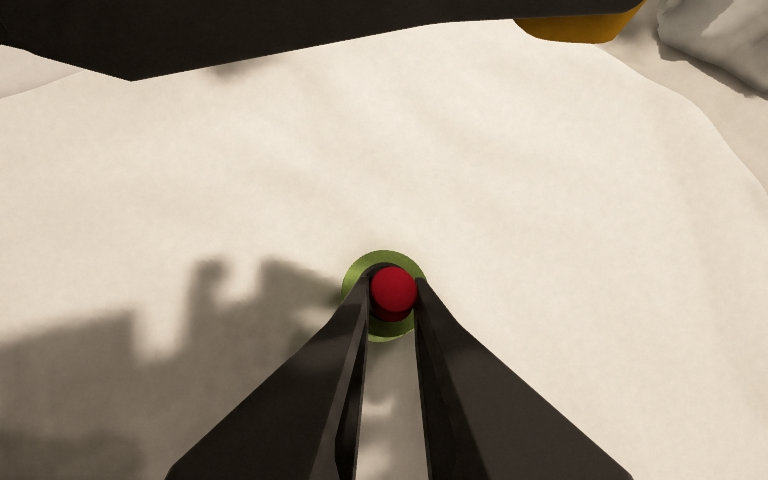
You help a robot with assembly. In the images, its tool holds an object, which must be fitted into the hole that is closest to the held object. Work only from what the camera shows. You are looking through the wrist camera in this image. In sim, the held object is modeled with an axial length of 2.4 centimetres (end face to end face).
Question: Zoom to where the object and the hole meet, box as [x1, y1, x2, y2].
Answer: [340, 260, 470, 390]
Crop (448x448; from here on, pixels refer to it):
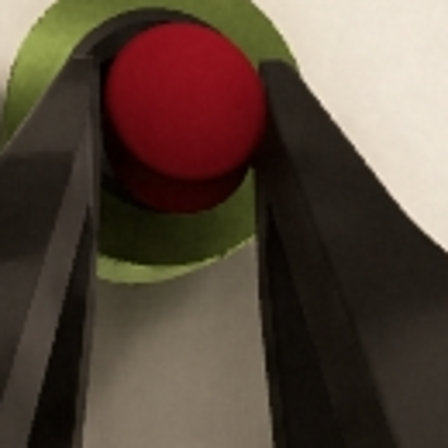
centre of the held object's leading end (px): (177, 133)
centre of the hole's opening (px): (160, 108)
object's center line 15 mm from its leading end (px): (193, 116)
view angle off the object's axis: 9 degrees
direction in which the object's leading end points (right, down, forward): [-0.08, 0.30, 0.95]

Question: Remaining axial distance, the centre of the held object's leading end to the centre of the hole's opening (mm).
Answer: Hard to tell from nearly end-on: probably 2 to 15 mm. A side view would settle it.
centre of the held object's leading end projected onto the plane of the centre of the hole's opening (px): (173, 138)
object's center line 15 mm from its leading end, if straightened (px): (199, 104)

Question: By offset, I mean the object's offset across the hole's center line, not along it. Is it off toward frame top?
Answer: No

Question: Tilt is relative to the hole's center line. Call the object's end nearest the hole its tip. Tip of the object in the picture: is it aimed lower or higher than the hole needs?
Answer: higher
